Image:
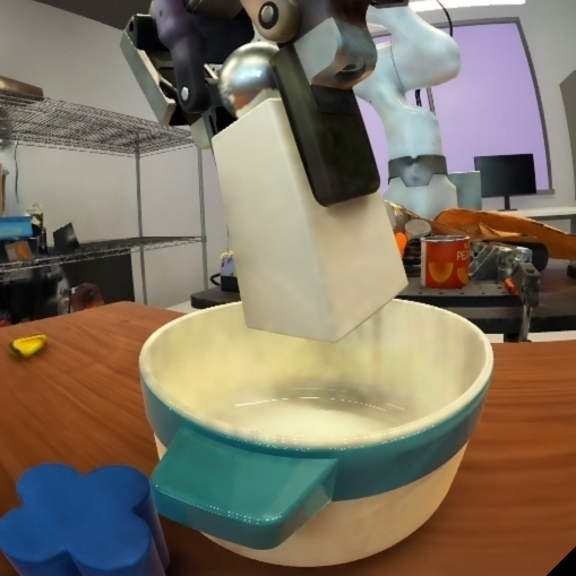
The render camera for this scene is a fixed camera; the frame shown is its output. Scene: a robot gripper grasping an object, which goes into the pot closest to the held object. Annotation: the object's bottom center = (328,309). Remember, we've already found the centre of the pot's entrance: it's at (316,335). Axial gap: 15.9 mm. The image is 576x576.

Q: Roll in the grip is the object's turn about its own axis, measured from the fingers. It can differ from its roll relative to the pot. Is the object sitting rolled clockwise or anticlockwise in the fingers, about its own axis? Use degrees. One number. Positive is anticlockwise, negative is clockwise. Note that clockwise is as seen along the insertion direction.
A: -1
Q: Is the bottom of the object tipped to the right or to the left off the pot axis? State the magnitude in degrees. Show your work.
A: Bottom at (328,309)
50 mm back along its center line: (281,139)
If it were straight, that would be at (321,134)
The difference has a component of 39.7 px to the left
At about 3.52 px/mm, that's 39.7 / 3.52 = 11.3 mm
Its tail end leans asin(11.3 / 50) = 13° that way, so its bottom points to the right
So: Right, 13°
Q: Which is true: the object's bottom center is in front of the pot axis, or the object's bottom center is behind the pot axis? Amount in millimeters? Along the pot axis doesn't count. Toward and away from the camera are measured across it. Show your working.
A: Bottom at (328,309), pot at (316,335)
Gap along the axis ≈ 15.9 mm
Pushed straight in, it lands at (326,360)
Its miss has a component of 24.8 px toward the viewer
Scale that way ≈ 1.14 px/mm
Offset = 24.8 / 1.14 = 21.8 mm
So: In front, 21.8 mm
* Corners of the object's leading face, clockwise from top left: (244,328), (323,287), (410,286), (335,346)
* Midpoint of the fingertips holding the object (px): (302,209)
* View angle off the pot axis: 70°
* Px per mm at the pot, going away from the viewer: 1.0
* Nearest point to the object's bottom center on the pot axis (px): (317,292)
